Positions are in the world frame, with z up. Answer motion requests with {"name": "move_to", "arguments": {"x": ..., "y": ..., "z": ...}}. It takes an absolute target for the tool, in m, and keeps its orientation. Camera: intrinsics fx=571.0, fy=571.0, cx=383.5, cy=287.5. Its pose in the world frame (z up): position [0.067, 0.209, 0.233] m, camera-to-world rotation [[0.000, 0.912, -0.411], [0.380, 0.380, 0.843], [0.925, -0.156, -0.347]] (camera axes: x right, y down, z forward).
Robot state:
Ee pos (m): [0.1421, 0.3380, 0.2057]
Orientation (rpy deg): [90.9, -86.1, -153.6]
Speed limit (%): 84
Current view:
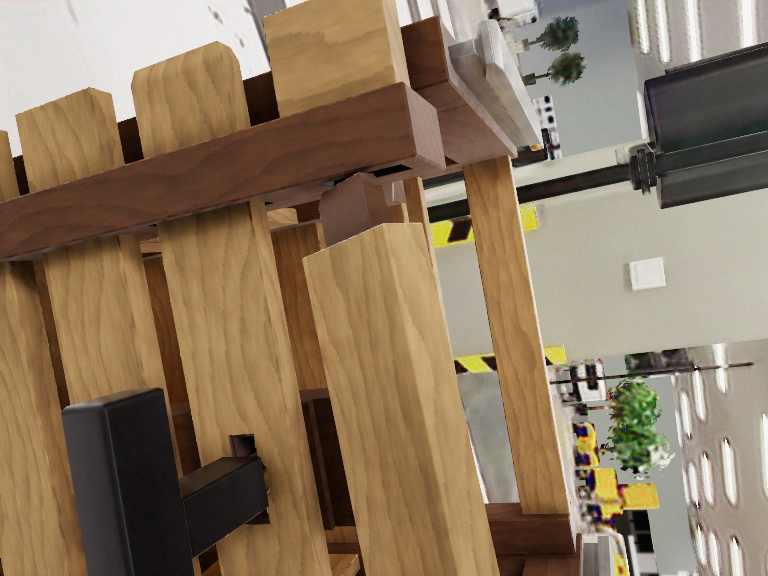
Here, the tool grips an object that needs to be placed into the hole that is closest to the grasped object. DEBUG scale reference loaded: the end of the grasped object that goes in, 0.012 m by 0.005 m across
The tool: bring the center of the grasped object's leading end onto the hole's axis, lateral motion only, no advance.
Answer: {"name": "move_to", "arguments": {"x": 0.1401, "y": 0.3419, "z": 0.2075}}
